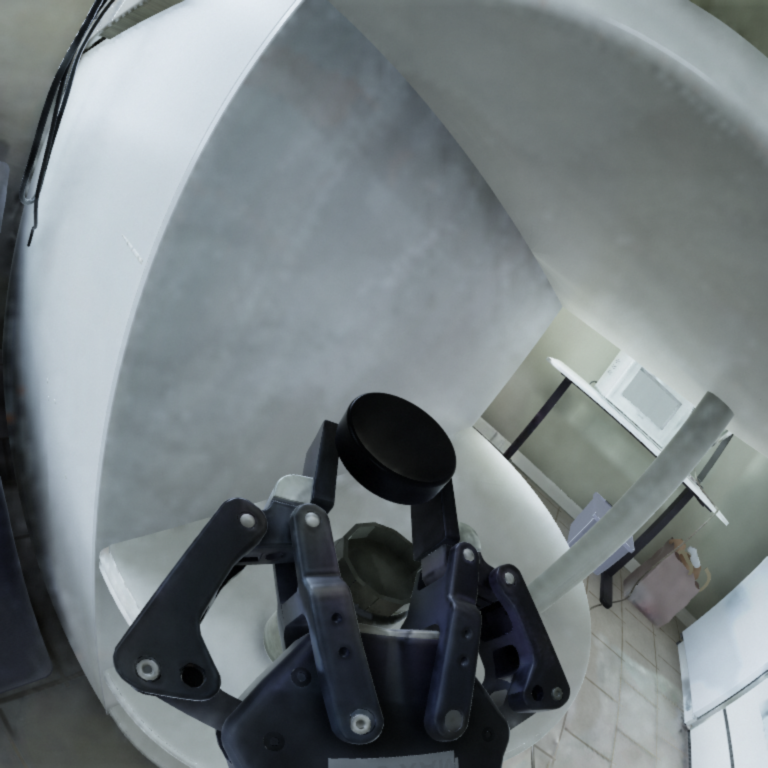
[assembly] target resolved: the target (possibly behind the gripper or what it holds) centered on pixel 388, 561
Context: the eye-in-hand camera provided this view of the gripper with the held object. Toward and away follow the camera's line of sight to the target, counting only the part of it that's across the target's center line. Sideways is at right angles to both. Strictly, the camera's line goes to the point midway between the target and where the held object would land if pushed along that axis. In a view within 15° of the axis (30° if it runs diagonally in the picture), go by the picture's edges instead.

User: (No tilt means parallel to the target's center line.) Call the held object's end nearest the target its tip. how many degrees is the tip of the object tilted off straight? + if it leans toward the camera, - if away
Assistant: -10°
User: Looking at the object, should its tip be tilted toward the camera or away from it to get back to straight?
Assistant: toward
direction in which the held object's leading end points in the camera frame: [-0.46, 0.74, 0.49]
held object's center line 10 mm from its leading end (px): [403, 437]
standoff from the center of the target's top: 30.7 mm
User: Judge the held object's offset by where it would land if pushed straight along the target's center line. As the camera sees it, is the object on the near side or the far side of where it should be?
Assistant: the far side
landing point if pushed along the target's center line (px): [350, 506]
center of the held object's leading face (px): [390, 455]
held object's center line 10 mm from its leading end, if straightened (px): [404, 436]
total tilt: 10 deg
